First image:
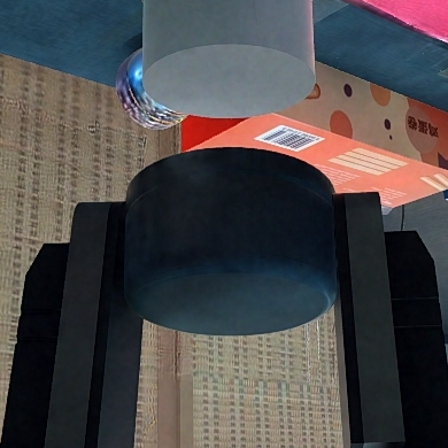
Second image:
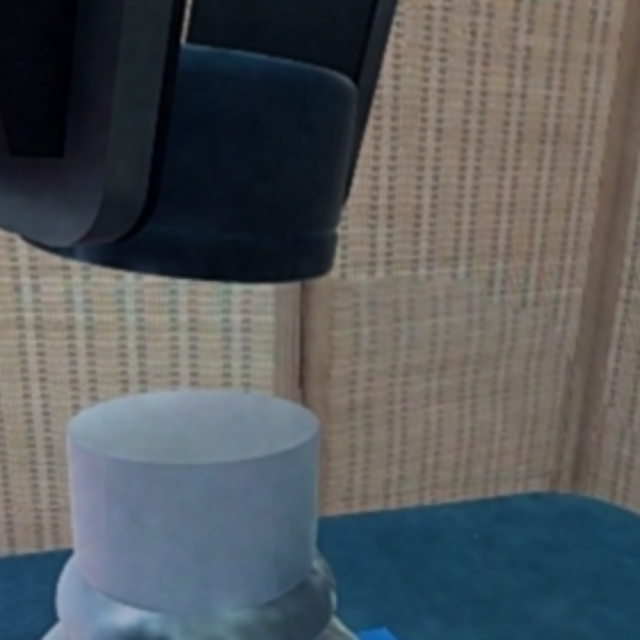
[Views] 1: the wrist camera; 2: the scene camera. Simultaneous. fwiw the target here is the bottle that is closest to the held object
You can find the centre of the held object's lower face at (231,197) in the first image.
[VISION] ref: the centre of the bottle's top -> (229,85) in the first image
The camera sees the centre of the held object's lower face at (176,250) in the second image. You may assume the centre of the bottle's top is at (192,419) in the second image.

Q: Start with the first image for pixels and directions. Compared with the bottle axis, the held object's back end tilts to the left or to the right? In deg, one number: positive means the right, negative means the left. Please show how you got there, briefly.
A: Leading end at (231,197)
10 mm back along its center line: (231,257)
If it were straight, that would be at (232,261)
The difference has a component of 1.1 px to the left
At about 6.75 px/mm, that's 1.1 / 6.75 = 0.2 mm
Its back end leans asin(0.2 / 10) = 1° that way, so its leading end points to the right
So: -1
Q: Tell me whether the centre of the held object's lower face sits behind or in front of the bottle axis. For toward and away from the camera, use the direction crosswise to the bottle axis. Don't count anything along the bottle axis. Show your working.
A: The first image: leading end at (231,197), bottle at (229,85)
The second image: leading end at (176,250), bottle at (192,419)
Let g be the gap along the axis, d the offset away from the first image's camera, and s the offset to the right in the first image
s ≈ 0.1 mm
In the first image it looks 16.8 mm out along the axis: 0.9 g + 0.43 d = 16.8
In the second image it looks -1.4 mm across the axis (right is positive): -0.77 d - 0.63 s = -1.4
Solving: g = 17.8 mm, d = 1.7 mm
So: behind
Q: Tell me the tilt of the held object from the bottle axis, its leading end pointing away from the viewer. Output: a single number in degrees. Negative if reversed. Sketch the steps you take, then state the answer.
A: Leading end at (231,197)
10 mm back along its center line: (231,257)
If it were straight, that would be at (232,261)
The difference has a component of 2.4 px toward the viewer
At about 1.64 px/mm, that's 2.4 / 1.64 = 1.5 mm
Its back end leans asin(1.5 / 10) = 9° that way, so its leading end points away from the viewer
So: 9
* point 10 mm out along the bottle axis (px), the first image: (230,145)
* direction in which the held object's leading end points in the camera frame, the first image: [-0.02, -0.91, 0.42]
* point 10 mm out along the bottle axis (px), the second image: (191,327)
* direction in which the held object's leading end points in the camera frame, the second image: [-0.12, 0.93, 0.35]
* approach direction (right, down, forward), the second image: [0.01, 0.96, 0.27]
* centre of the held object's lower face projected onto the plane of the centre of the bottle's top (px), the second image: (179,416)
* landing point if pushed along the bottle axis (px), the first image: (229,90)
